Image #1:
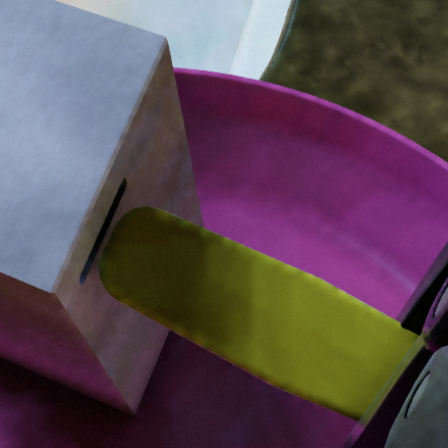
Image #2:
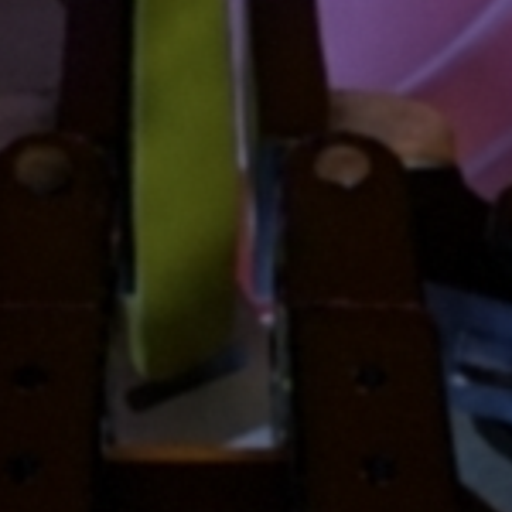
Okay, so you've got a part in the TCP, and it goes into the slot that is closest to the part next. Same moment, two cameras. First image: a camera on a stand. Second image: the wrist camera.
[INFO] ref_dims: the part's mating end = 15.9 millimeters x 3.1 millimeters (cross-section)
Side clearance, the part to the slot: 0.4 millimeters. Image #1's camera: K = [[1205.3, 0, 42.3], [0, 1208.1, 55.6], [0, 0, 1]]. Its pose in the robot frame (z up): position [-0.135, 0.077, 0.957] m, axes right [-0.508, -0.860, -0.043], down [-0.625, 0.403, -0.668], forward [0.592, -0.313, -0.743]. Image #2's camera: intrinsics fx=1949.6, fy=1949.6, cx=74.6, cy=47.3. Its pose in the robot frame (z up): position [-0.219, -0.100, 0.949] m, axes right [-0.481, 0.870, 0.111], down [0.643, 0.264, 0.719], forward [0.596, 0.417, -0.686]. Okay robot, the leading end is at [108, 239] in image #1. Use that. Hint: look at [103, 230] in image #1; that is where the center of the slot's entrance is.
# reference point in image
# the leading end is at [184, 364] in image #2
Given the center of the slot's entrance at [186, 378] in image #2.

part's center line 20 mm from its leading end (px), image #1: [236, 303]
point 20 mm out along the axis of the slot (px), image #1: [235, 282]
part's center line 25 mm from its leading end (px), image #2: [182, 224]
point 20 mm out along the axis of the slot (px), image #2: [182, 284]
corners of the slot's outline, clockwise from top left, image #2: [120, 392], [238, 343], [252, 365], [133, 415]
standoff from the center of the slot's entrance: 1 mm
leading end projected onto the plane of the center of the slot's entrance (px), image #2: [184, 367]
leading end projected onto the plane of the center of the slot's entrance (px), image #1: [103, 237]

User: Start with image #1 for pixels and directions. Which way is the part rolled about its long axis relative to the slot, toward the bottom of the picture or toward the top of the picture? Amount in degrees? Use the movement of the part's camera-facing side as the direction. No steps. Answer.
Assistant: 8° down

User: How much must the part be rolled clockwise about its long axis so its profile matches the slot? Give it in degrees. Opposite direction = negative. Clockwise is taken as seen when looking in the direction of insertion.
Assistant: 8

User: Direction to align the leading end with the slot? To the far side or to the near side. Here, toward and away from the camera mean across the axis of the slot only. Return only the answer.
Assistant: near side

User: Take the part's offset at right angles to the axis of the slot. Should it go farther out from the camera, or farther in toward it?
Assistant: Farther in toward the camera, 1 mm.

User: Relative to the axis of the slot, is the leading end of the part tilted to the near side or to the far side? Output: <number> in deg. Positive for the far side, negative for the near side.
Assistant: -5

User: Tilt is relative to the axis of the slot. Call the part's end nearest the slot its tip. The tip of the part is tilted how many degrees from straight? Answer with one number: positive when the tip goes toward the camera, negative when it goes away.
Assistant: +5°

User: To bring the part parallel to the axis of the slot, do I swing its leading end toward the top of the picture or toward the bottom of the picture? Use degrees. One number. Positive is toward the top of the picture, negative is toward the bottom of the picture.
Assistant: -5

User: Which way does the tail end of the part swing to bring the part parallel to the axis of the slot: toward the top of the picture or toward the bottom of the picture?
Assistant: up

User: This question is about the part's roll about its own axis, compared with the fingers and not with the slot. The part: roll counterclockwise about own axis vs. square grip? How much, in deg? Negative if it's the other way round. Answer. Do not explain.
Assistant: 34

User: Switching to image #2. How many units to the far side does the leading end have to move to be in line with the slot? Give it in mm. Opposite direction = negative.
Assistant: -2

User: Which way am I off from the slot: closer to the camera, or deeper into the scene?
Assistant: Deeper into the scene.

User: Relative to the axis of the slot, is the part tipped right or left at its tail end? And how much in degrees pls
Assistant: 1° right

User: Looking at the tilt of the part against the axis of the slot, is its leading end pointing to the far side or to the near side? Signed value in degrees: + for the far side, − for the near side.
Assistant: -7

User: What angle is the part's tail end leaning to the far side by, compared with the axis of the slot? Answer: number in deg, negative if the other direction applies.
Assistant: 7
